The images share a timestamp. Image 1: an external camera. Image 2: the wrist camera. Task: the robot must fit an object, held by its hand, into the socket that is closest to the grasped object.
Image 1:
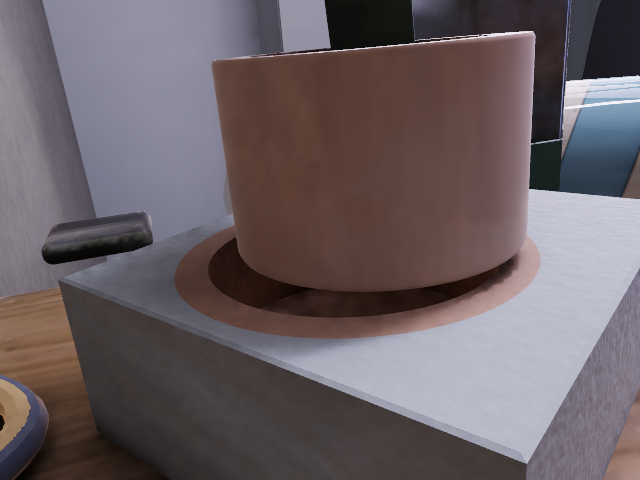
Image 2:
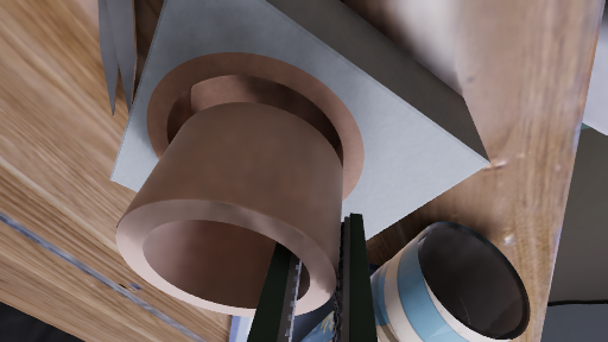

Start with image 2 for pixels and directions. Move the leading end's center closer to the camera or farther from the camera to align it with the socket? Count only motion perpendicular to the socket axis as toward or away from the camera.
closer

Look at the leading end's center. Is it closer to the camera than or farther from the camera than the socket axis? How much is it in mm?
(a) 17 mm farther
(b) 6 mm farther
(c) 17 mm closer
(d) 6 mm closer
b

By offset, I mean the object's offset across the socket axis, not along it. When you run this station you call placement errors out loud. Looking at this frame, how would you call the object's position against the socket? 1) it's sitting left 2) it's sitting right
2

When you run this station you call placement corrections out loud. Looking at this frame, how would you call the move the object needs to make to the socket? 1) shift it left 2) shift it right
1

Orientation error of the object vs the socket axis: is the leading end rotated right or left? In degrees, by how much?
0°

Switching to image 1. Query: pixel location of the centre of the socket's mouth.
[352, 249]

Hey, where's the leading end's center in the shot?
[378, 232]

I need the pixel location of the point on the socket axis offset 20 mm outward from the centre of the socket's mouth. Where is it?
[348, 180]

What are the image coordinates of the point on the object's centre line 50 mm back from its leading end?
[368, 45]

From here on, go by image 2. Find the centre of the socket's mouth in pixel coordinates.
[254, 156]

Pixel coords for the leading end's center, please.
[258, 174]

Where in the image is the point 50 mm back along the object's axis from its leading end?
[227, 271]

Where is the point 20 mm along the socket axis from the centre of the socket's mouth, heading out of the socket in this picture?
[243, 188]

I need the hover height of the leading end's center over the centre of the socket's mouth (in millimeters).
4 mm

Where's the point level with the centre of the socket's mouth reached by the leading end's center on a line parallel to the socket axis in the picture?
[260, 168]

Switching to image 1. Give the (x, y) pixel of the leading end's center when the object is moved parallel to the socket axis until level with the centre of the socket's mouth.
[378, 246]
